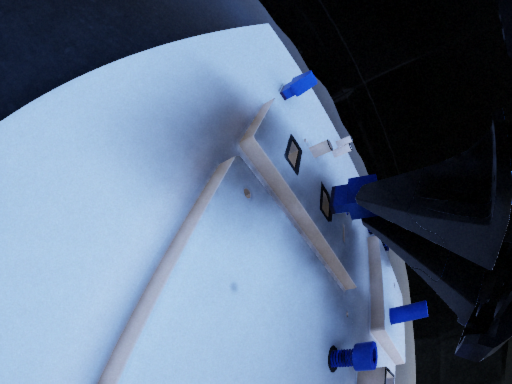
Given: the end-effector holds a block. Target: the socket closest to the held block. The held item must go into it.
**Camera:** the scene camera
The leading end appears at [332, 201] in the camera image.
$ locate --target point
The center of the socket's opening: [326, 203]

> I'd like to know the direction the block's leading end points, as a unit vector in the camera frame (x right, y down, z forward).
[-0.83, 0.16, 0.53]

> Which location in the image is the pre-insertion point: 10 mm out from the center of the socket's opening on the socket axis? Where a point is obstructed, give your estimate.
[342, 198]

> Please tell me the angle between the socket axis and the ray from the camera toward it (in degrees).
72.6 degrees

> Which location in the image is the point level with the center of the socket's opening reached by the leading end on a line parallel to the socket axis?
[326, 203]

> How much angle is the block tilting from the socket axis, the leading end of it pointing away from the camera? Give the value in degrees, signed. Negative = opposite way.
-0.6

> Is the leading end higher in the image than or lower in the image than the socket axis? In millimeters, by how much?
higher, 0.1 mm

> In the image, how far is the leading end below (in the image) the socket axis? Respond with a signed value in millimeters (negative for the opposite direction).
-0.1

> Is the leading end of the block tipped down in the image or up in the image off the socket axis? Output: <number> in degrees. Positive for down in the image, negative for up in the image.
-9.6

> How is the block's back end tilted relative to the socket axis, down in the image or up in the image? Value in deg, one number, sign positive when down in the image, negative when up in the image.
+9.6
